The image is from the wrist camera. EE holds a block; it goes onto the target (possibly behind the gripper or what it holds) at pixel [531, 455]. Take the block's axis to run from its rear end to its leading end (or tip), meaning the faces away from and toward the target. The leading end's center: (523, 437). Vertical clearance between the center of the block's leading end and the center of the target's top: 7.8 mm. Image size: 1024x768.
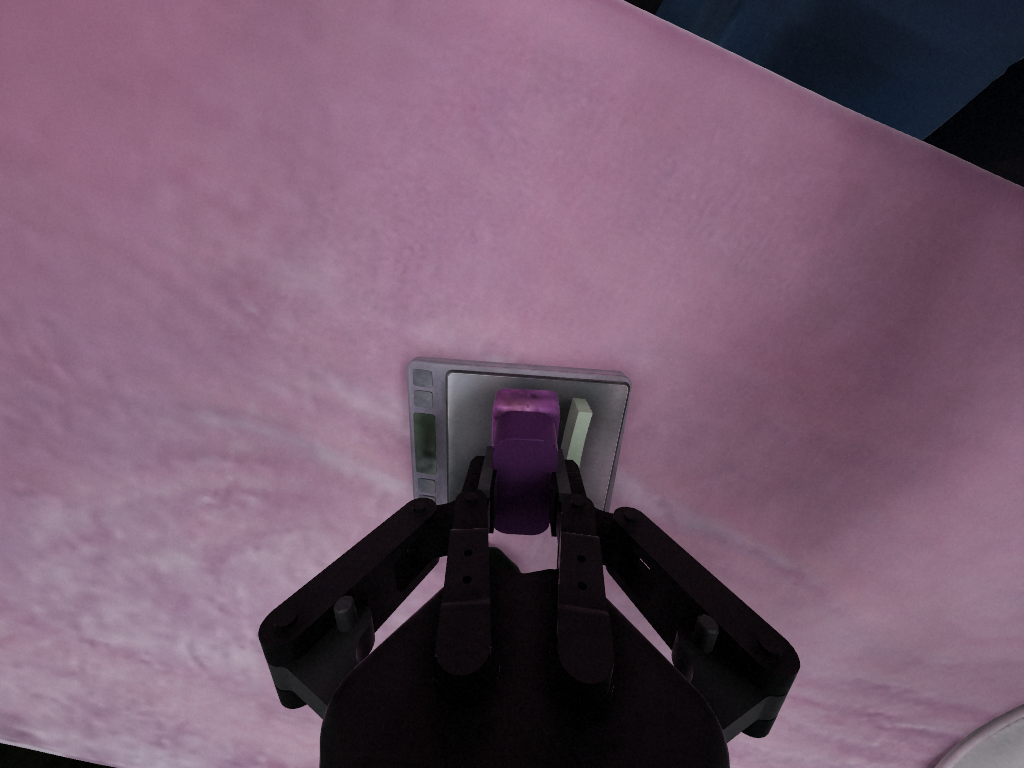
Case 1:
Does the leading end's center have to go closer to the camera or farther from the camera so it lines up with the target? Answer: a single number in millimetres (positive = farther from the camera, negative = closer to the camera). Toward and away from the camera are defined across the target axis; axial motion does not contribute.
16.6
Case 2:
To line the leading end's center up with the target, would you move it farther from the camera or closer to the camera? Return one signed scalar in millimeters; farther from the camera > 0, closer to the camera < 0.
16.6
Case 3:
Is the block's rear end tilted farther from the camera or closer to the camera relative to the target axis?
Farther
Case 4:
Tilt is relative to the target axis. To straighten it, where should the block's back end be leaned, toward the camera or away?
It should be leaned toward the camera.
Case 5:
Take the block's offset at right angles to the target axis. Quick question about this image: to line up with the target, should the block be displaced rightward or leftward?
It should be displaced rightward.
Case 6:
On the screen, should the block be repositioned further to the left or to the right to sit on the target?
It should be repositioned further to the right.
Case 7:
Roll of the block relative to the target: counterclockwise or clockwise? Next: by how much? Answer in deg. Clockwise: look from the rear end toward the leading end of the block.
1° counterclockwise
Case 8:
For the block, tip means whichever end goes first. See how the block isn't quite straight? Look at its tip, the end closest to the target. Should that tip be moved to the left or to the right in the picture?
Left
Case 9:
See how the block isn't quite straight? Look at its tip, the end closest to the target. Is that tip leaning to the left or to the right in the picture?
Right
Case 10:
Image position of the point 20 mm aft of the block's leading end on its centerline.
(523, 461)
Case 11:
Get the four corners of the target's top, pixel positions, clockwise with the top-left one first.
(444, 370), (632, 381), (605, 526), (446, 518)
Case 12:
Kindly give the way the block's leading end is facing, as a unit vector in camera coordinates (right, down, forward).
[0.03, -0.49, 0.87]
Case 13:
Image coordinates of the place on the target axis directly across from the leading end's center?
(532, 462)
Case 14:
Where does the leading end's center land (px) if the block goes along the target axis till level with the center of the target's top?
(523, 430)
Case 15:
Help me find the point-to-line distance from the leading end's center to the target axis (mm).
17.0
